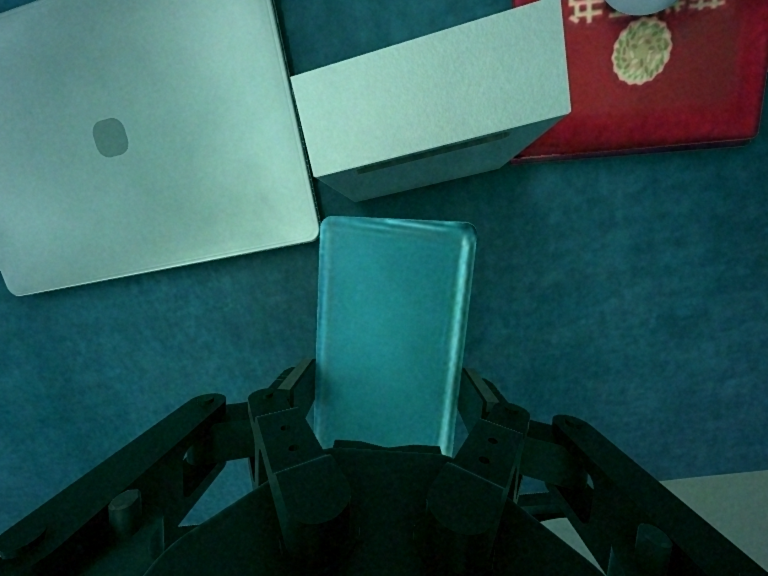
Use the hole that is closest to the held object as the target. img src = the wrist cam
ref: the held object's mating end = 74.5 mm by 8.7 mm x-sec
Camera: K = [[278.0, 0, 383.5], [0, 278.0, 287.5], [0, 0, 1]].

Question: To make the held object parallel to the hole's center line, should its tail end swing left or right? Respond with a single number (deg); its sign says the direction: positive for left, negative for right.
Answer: -13
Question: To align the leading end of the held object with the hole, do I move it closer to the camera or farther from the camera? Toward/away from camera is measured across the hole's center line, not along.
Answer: Farther
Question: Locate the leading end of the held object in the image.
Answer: (397, 217)
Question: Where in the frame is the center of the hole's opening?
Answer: (429, 154)
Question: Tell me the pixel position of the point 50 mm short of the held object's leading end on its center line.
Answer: (393, 321)
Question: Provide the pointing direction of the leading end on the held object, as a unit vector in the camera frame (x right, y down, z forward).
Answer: [0.03, -0.99, -0.17]
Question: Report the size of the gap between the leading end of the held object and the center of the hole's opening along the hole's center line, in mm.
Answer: 26.9 mm
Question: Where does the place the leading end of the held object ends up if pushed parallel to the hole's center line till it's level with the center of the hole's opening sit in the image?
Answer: (385, 157)
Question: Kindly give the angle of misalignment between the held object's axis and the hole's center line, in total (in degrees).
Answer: 13°
